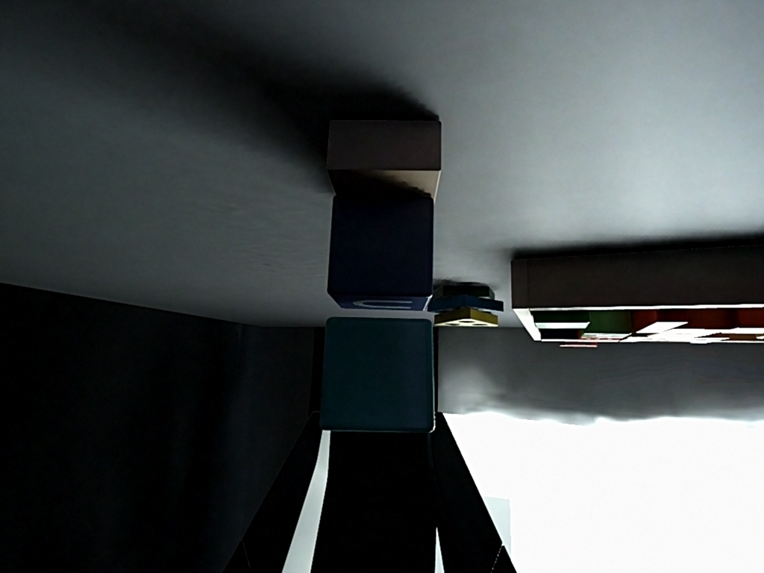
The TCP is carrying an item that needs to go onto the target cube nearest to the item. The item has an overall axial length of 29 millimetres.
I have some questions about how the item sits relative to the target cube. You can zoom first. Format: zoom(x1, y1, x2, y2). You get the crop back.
zoom(270, 290, 490, 510)
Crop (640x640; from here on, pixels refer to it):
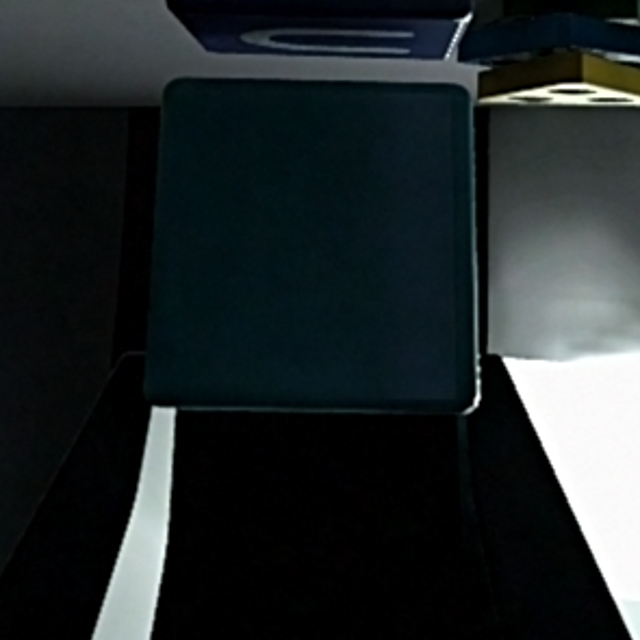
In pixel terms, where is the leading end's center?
(316, 111)
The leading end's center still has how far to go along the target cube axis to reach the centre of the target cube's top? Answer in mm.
7.5 mm
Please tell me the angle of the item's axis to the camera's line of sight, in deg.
77°
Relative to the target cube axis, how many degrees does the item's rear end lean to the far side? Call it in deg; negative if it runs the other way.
-8
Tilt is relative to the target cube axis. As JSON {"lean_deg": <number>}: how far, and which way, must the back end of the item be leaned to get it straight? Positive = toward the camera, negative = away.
{"lean_deg": -8}
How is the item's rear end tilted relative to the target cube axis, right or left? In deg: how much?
Right, 1°
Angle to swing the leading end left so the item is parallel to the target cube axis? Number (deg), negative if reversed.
-1
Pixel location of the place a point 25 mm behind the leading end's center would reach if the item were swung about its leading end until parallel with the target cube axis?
(306, 360)
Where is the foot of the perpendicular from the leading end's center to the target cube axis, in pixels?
(320, 111)
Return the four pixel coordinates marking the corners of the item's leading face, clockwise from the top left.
(160, 72), (475, 79), (441, 142), (188, 137)
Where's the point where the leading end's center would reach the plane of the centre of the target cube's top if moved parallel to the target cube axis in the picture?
(319, 40)
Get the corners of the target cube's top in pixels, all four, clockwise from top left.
(160, 11), (475, 21), (453, 62), (202, 54)
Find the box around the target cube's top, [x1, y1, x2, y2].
[160, 11, 475, 62]
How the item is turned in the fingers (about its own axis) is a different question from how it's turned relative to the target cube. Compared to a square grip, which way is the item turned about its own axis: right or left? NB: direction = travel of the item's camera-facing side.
Right
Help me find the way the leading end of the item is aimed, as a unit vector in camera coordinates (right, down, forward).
[0.02, -0.95, 0.32]
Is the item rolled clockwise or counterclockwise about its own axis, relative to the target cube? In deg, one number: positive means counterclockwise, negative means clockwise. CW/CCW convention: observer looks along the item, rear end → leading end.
-3
